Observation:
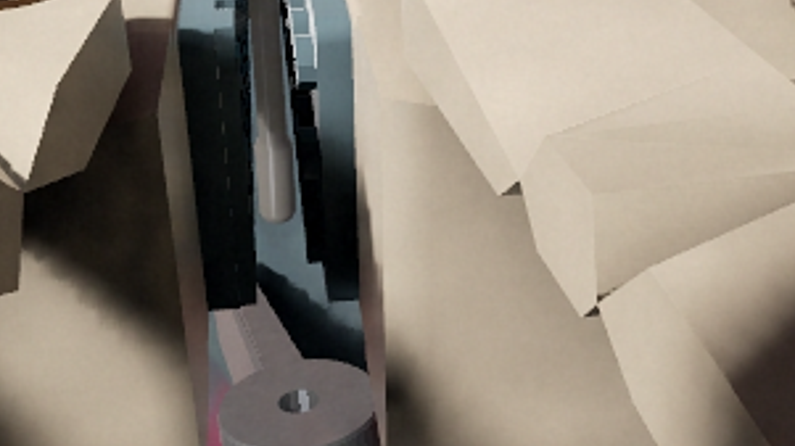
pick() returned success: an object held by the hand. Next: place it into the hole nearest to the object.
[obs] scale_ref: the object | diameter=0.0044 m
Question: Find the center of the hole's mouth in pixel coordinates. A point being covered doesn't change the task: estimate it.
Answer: [298, 401]
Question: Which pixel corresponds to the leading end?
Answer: [278, 216]
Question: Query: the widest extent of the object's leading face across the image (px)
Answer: 37 px
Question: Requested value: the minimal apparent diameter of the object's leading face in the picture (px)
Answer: 17 px
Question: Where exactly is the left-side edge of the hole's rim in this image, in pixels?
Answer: [277, 404]
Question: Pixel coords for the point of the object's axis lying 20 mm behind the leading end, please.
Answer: [266, 52]
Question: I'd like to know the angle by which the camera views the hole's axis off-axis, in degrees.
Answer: 59°
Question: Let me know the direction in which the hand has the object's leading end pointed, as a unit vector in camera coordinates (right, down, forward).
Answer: [0.06, 0.96, 0.28]
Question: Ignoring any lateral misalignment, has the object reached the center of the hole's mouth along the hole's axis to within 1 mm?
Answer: No
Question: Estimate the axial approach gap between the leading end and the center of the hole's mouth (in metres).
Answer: 0.0237 m
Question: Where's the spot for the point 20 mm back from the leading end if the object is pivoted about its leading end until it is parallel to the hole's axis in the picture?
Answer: [256, 49]
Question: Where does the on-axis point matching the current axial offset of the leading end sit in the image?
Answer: [273, 217]
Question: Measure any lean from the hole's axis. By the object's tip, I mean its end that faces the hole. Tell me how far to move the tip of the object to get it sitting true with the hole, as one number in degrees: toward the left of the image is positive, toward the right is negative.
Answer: -3°
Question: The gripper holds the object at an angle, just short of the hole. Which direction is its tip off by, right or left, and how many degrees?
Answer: Left, 3 degrees
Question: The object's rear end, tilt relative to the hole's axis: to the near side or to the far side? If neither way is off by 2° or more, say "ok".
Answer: Near side
